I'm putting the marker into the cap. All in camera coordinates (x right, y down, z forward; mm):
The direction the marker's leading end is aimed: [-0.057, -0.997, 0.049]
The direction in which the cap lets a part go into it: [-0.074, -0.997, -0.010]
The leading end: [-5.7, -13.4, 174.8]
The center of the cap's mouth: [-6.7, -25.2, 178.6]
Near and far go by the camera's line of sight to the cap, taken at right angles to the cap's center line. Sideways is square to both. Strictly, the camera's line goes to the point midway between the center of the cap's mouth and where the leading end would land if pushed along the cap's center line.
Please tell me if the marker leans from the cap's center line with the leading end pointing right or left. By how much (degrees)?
1° right
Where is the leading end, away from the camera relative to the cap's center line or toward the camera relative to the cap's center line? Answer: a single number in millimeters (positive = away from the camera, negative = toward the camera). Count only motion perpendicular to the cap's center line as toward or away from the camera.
-4
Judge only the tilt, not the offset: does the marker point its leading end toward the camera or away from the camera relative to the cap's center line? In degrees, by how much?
3° away
